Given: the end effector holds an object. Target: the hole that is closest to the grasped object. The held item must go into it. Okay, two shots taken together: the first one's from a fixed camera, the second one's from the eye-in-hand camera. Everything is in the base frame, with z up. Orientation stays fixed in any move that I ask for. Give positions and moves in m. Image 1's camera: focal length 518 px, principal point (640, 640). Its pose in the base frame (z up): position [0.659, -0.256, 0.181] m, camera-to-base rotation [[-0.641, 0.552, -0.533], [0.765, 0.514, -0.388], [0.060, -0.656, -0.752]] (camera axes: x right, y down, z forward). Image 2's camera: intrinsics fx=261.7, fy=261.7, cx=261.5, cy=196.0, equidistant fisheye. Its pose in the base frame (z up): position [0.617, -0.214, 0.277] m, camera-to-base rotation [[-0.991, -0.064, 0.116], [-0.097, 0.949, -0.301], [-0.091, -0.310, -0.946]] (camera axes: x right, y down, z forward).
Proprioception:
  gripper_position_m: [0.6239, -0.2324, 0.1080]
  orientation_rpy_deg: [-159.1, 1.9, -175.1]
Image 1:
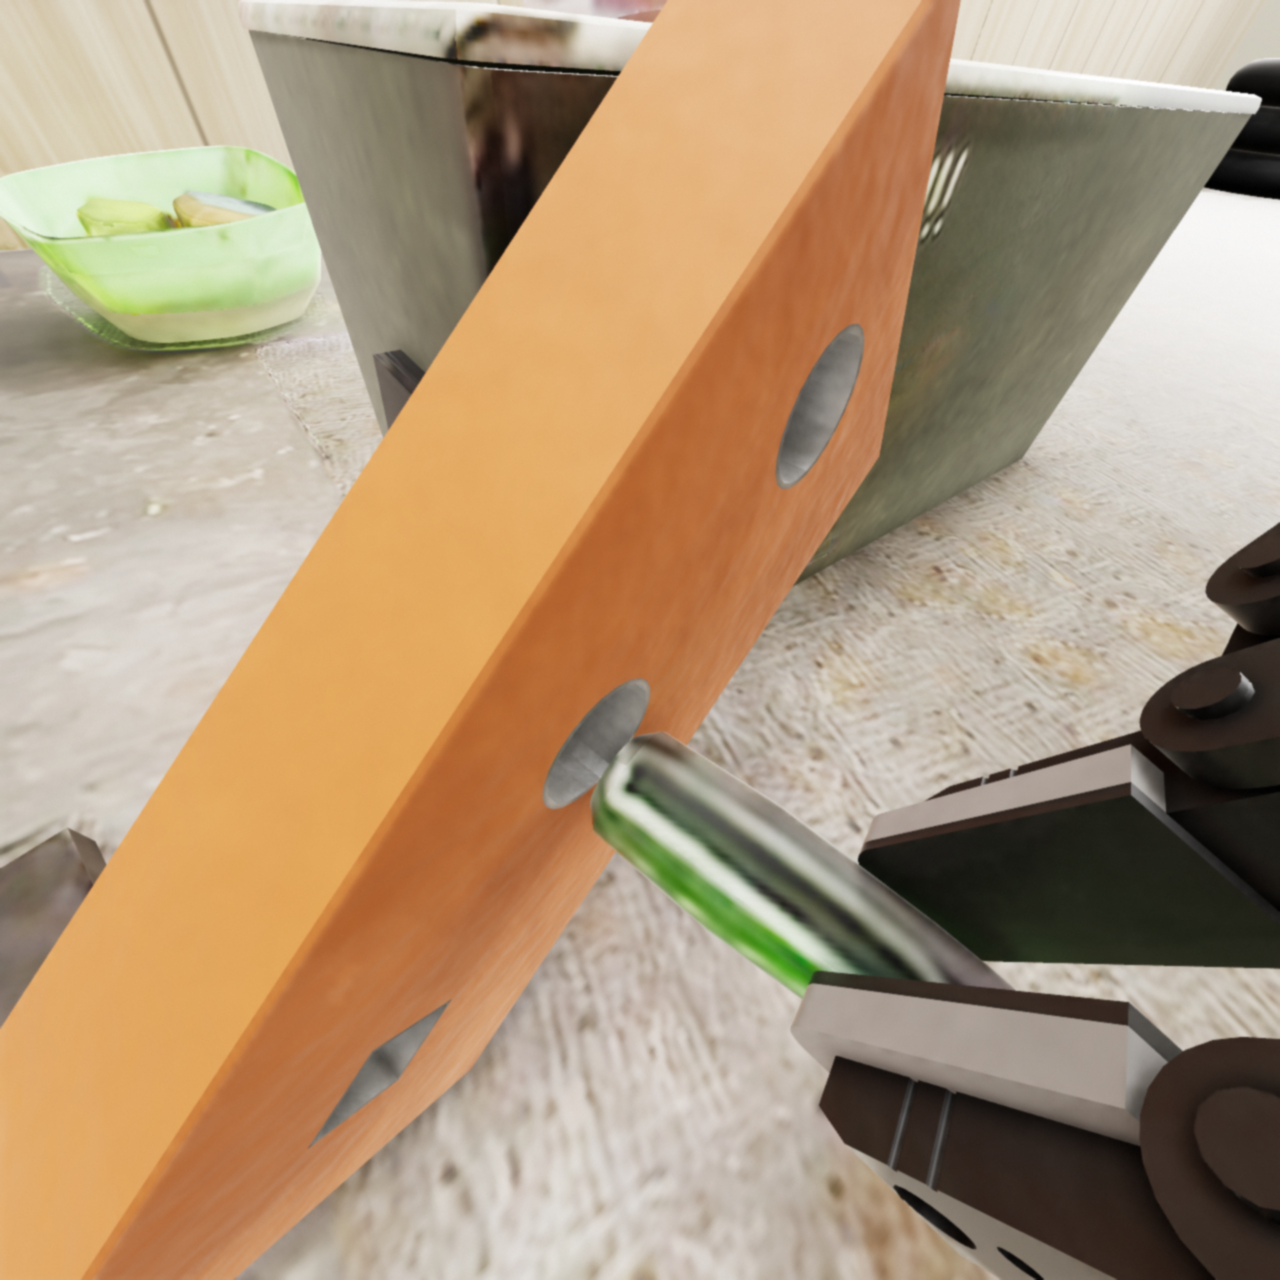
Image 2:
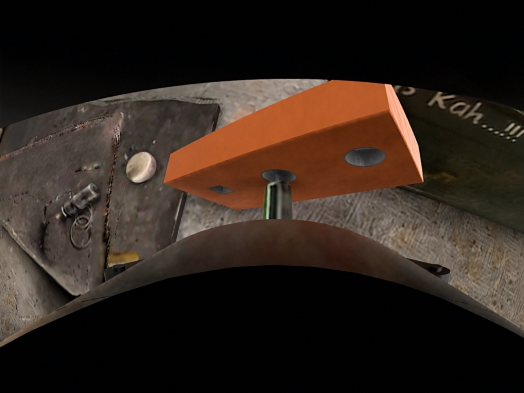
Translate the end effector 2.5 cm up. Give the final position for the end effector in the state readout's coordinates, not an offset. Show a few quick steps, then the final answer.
Now at [0.6239, -0.2324, 0.1080]
Move by [0.0000, 0.0000, 0.0250]
x: 0.6239 + 0.0000 = 0.6239
y: -0.2324 + 0.0000 = -0.2324
z: 0.1080 + 0.0250 = 0.1330
Answer: [0.6239, -0.2324, 0.1330]

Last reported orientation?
[-159.1, 1.9, -175.1]
